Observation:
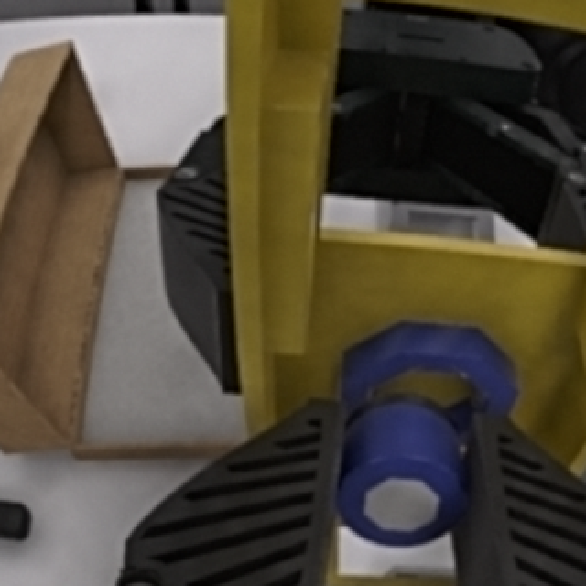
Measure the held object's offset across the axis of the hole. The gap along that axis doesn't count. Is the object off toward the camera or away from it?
toward
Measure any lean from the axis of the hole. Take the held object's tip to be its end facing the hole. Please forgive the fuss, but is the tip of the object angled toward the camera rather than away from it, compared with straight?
No
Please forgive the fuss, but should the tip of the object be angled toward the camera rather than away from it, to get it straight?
Yes
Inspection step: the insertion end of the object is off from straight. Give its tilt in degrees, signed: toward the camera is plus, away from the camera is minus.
-19°
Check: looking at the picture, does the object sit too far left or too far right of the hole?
Too far left
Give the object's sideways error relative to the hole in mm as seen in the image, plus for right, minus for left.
-5 mm
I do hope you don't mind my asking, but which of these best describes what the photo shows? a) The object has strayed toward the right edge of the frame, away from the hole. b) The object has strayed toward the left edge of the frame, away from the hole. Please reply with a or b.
b
